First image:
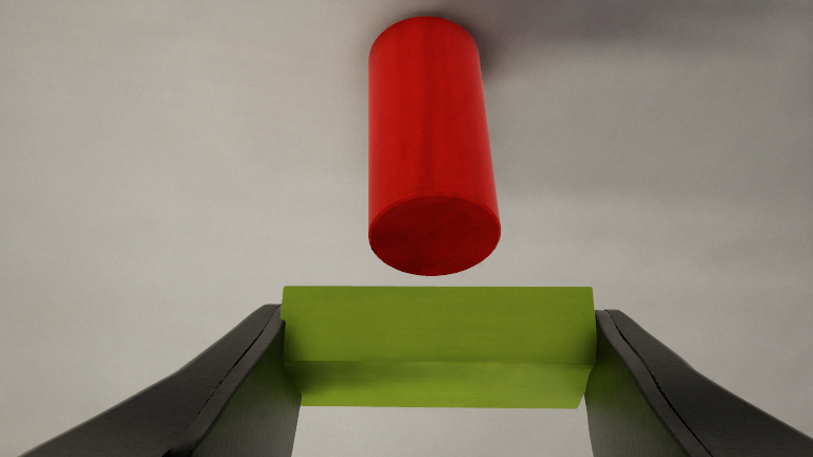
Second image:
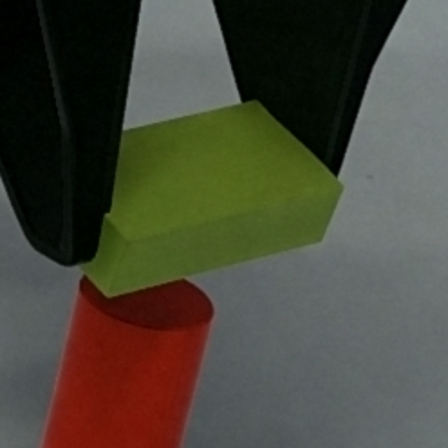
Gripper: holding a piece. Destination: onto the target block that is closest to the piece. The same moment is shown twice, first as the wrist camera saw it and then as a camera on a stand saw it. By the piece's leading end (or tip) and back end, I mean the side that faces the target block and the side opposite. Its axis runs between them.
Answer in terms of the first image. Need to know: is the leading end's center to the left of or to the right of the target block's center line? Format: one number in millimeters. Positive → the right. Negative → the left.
-0.3
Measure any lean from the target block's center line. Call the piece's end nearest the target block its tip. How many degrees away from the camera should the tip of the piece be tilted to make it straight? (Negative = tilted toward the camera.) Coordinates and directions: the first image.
12°
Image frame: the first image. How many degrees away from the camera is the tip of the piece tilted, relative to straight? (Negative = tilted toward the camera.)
-12°
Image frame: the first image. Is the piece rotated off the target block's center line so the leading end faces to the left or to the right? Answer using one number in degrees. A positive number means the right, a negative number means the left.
4
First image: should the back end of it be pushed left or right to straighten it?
right
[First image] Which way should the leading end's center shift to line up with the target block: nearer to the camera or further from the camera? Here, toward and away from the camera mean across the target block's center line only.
Nearer
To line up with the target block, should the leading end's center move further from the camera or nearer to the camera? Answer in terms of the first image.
Nearer
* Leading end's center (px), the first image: (437, 314)
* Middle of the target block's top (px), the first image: (434, 238)
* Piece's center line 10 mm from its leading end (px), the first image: (437, 369)
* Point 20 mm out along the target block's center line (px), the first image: (440, 329)
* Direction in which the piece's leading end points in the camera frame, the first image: [0.02, -0.89, 0.46]
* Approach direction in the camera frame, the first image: [-0.03, -0.77, 0.64]
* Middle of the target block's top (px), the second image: (147, 295)
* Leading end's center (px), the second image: (173, 224)
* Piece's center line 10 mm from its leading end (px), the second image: (190, 180)
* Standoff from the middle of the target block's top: 15.3 mm
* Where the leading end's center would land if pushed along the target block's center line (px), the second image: (154, 301)
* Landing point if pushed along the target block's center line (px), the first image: (433, 246)
